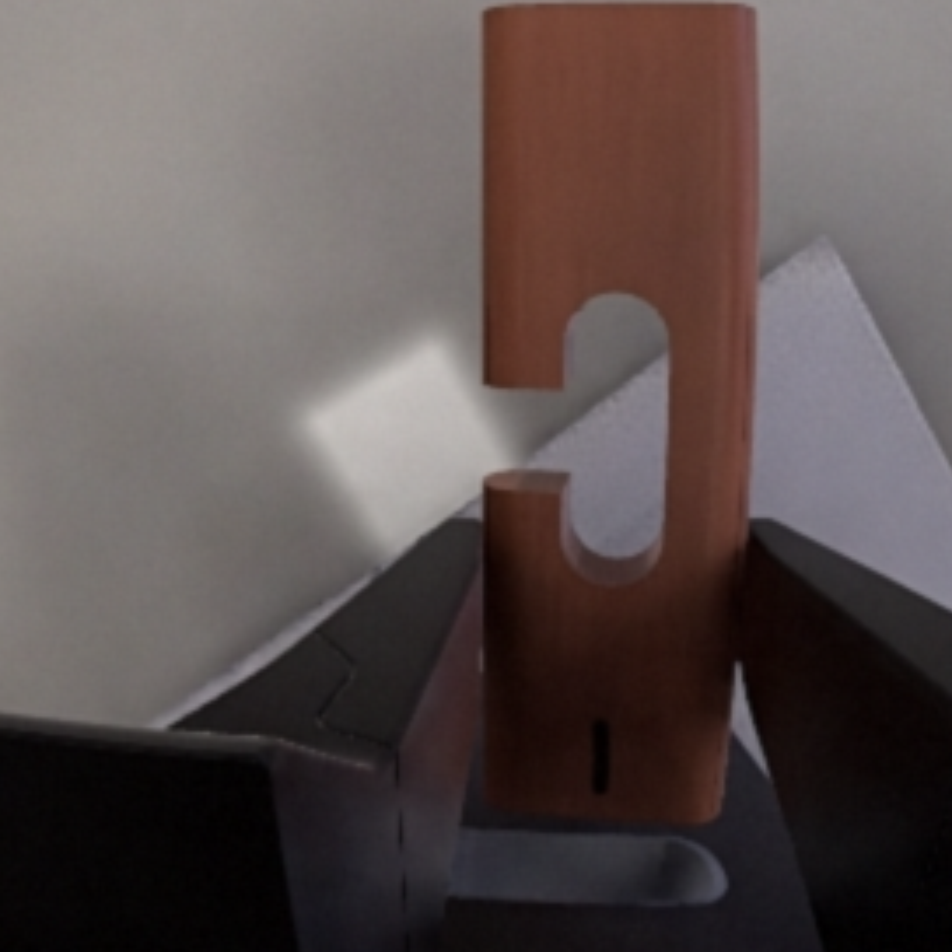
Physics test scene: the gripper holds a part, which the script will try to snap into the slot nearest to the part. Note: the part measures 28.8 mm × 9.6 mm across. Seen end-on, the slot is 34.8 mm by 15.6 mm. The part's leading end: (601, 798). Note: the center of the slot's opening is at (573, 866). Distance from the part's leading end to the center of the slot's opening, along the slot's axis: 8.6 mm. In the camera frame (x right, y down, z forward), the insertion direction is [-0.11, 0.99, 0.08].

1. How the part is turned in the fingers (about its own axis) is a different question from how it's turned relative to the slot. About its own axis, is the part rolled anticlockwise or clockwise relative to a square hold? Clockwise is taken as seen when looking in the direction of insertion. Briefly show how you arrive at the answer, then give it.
Across its leading end, its midline runs from (484, 788) to (720, 804)
Square in the fingers, that would run from (481, 799) to (717, 793)
So it's rolled about 11° clockwise
=> clockwise

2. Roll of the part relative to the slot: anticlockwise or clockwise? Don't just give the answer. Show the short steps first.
Across its leading end, its midline runs from (484, 788) to (720, 804)
Matched to the slot, that would run from (482, 803) to (716, 789)
So it's rolled about 14° clockwise
=> clockwise

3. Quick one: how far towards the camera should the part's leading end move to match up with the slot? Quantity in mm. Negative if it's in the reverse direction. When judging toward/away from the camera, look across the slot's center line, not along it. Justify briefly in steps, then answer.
Leading end at (601, 798), slot at (573, 866)
Gap along the axis ≈ 8.6 mm
Pushed straight in, it lands at (590, 858)
Its miss has a component of 10.6 px further from the camera
Scale that way ≈ 4.01 px/mm
Offset = 10.6 / 4.01 = 2.6 mm
=> 2.6

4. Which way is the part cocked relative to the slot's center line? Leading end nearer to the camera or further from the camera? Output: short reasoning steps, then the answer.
If it were straight, the part would be seen about 64° from end-on
It's seen about 58° from end-on
Its rear end leans 64 - 58 = 6° nearer to the camera, so its leading end points further from the camera
=> further

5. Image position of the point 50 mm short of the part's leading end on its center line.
(618, 383)

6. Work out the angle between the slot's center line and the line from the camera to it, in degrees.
59 deg

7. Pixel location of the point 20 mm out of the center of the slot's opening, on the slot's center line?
(597, 718)

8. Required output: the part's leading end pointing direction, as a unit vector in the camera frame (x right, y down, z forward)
[0.00, 0.99, 0.16]
